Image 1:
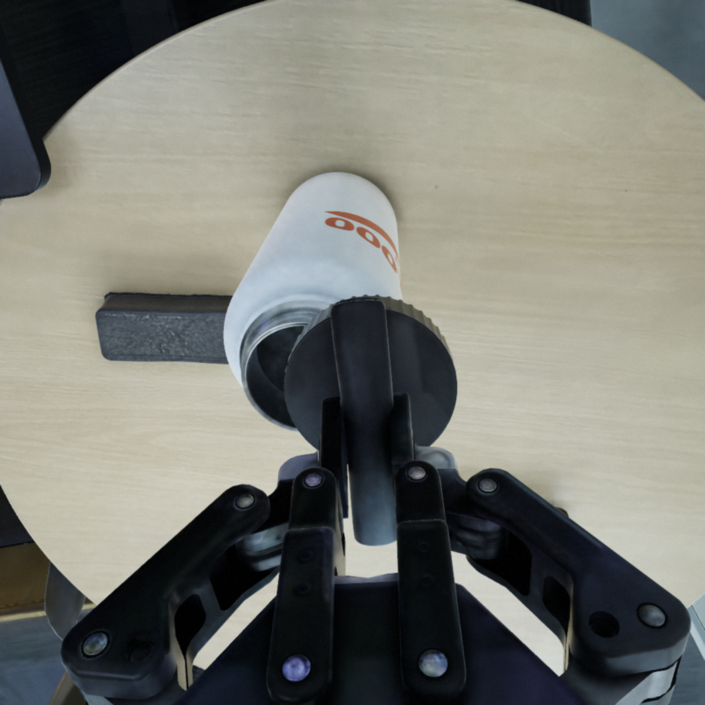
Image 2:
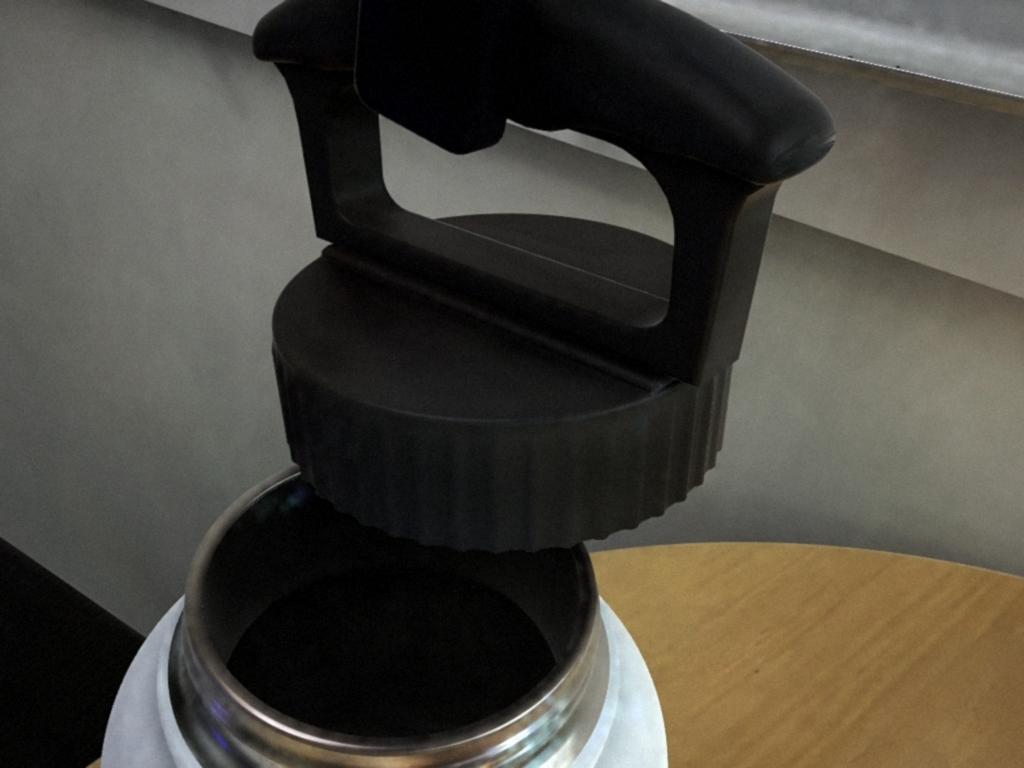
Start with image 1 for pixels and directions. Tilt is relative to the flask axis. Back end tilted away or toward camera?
toward

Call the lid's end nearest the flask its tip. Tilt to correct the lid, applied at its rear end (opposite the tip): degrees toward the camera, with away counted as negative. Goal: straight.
-8°

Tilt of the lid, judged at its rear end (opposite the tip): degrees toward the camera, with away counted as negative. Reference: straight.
8°

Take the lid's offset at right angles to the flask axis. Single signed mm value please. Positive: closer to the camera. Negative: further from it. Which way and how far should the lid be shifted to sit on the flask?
-13.1

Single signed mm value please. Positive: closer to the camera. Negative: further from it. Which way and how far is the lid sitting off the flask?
13.1

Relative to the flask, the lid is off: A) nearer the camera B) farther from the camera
A

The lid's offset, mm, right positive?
27.7 mm

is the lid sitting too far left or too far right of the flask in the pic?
too far right
